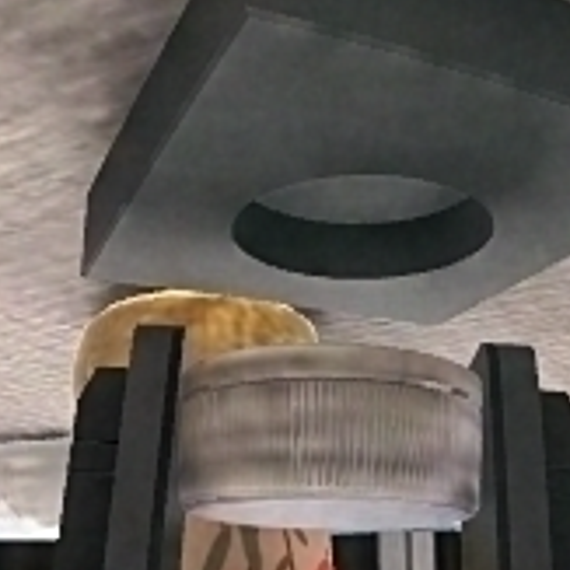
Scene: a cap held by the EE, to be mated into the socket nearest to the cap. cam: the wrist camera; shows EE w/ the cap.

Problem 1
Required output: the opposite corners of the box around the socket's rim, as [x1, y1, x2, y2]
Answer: [231, 175, 493, 279]

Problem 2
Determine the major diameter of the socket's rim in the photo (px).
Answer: 262

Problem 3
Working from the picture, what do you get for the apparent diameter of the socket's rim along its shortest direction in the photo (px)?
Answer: 104

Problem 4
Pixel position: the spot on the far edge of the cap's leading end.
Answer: [333, 415]

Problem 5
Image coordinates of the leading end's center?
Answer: [331, 384]

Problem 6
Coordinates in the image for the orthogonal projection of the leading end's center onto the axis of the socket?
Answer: [365, 407]

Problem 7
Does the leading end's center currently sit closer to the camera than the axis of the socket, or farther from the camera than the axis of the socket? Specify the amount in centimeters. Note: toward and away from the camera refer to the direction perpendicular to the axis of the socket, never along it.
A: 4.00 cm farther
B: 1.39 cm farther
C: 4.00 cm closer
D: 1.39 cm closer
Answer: D

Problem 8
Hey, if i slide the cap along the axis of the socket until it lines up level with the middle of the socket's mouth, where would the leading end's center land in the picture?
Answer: [329, 195]

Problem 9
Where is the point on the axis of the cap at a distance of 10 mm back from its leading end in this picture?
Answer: [329, 457]

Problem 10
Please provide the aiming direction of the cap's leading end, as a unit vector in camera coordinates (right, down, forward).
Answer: [0.02, -0.98, 0.18]

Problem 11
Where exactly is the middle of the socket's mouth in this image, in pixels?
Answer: [362, 233]

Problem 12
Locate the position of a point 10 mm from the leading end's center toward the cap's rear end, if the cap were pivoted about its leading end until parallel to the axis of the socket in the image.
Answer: [331, 457]
